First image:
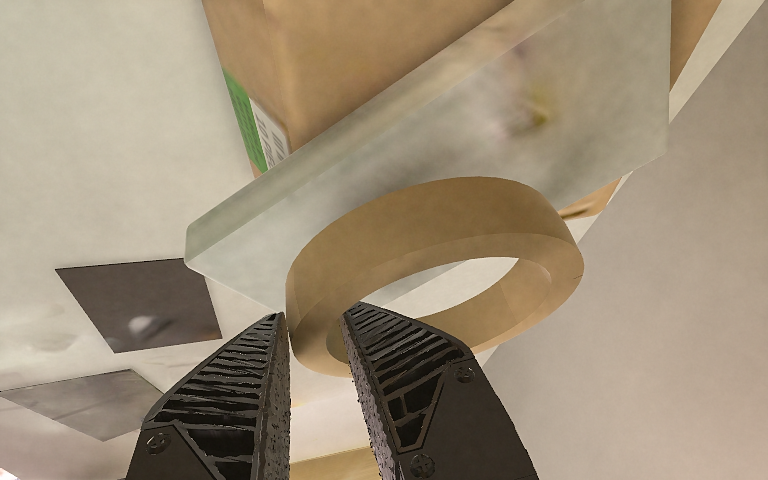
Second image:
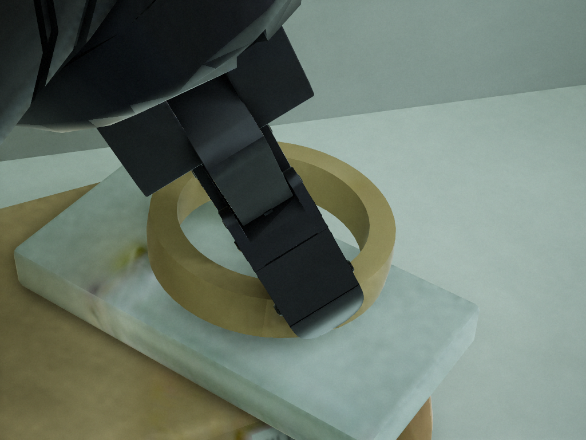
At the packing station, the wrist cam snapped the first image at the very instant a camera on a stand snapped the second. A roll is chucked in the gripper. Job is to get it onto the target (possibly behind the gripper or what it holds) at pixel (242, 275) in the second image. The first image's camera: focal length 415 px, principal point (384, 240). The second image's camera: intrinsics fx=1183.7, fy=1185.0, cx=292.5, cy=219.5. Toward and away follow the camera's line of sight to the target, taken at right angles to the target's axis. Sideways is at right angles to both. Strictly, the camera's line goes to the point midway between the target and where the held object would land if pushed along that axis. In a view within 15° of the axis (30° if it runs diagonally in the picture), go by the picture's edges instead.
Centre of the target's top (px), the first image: (442, 206)
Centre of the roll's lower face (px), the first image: (423, 272)
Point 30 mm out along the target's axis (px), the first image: (471, 264)
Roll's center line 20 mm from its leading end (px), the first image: (439, 323)
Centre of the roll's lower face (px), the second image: (268, 252)
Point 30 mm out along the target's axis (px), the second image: (241, 222)
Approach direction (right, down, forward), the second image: [-0.02, 0.75, 0.66]
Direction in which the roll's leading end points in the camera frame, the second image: [-0.13, 0.76, 0.64]
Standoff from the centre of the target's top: 25.6 mm
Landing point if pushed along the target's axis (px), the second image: (267, 297)
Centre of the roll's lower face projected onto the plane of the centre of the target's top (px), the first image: (403, 221)

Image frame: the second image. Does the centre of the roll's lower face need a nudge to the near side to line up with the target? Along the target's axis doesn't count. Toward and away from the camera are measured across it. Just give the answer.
No

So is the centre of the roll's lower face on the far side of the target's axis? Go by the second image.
No

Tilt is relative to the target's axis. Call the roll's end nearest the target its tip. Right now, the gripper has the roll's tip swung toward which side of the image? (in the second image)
Left

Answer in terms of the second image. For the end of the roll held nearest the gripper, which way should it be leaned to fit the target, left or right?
left

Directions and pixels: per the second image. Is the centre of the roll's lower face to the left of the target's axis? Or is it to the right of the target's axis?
Right

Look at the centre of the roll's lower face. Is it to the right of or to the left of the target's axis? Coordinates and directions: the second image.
Right

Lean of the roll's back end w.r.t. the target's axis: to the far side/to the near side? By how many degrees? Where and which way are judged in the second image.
Far side, 1.5°

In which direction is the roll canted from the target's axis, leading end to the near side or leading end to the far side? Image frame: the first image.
Near side

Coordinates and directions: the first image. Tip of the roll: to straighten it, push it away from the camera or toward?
Away
